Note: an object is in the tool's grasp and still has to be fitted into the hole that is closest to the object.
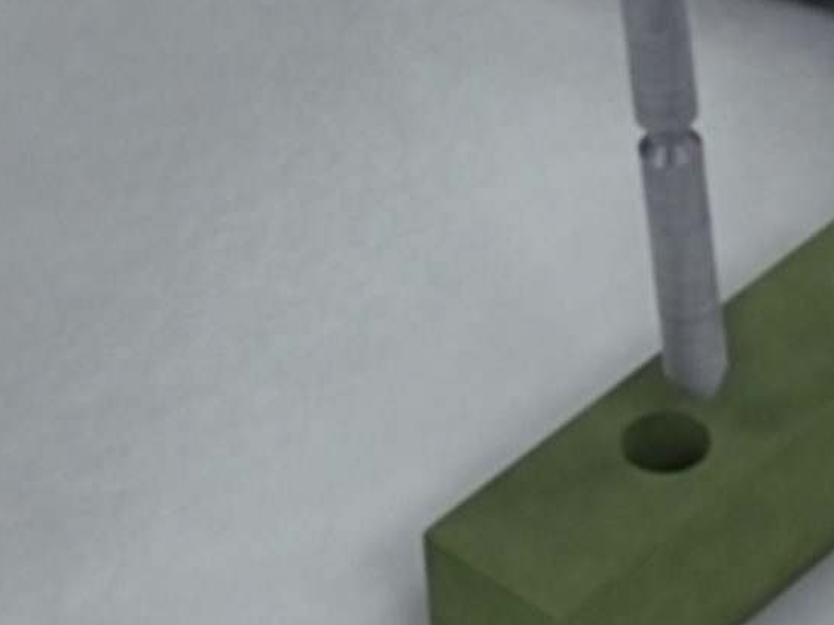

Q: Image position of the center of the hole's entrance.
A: (665, 442)

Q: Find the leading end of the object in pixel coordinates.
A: (698, 391)

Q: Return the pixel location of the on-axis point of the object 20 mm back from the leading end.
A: (680, 233)

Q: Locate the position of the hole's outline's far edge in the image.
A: (664, 411)

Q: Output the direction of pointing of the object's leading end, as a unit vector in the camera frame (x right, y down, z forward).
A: [0.11, 0.75, 0.65]

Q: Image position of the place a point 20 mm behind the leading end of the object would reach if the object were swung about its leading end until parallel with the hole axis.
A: (694, 231)

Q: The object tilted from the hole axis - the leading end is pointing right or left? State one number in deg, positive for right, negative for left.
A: 3.8
